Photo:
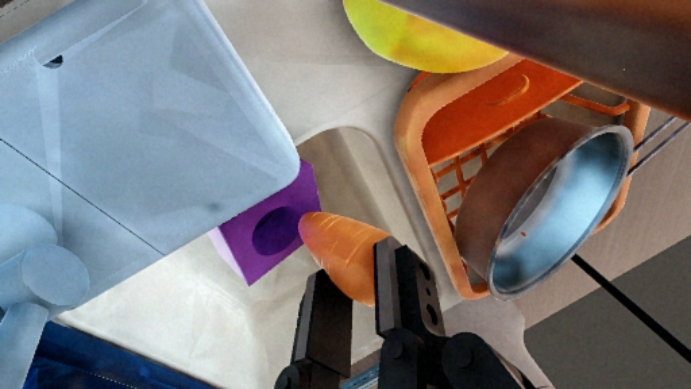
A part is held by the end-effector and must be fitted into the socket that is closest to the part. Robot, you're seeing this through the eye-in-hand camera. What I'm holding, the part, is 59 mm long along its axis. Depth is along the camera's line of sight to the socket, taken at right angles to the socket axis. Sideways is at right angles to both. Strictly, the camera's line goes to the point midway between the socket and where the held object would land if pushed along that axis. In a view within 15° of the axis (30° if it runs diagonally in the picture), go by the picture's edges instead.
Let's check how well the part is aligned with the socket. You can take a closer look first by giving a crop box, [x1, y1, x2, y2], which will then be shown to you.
[230, 130, 400, 300]
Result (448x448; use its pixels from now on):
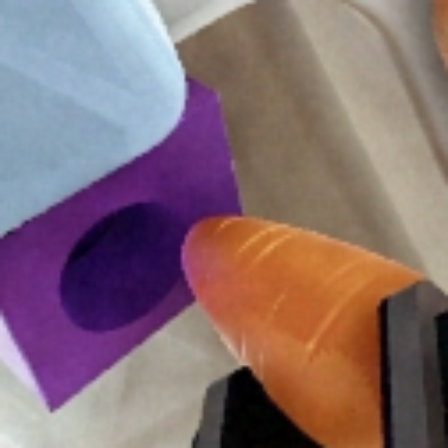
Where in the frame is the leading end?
(192, 237)
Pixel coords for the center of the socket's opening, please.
(128, 266)
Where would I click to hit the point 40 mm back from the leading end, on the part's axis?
(360, 351)
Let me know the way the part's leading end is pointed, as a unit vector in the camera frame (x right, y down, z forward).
[-0.75, -0.42, 0.51]
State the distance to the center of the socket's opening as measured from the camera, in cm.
16.0 cm
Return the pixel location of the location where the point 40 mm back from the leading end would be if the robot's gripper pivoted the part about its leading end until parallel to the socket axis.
(350, 355)
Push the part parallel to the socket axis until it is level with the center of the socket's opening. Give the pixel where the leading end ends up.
(191, 236)
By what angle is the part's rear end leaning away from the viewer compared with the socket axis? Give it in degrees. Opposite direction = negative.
3
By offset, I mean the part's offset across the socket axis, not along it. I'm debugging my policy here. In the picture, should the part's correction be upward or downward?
Downward
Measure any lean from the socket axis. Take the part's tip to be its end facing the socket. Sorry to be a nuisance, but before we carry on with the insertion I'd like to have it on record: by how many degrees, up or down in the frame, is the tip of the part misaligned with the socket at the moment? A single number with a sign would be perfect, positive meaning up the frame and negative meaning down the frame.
-2°
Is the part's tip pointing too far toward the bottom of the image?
Yes
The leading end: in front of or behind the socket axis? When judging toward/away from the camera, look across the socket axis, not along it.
behind
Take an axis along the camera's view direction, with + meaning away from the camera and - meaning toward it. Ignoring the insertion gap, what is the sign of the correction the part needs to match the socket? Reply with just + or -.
-
